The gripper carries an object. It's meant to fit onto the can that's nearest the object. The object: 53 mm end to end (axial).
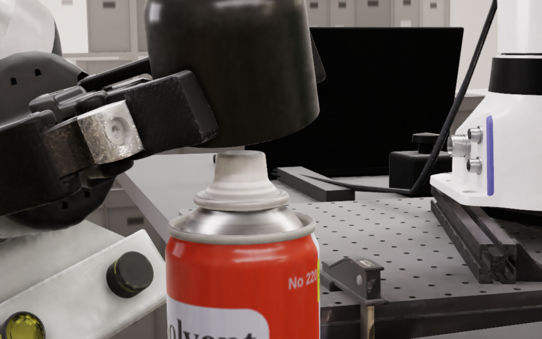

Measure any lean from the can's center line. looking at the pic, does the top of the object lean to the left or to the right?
left
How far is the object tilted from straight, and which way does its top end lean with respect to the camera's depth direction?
14 degrees, top end toward the camera
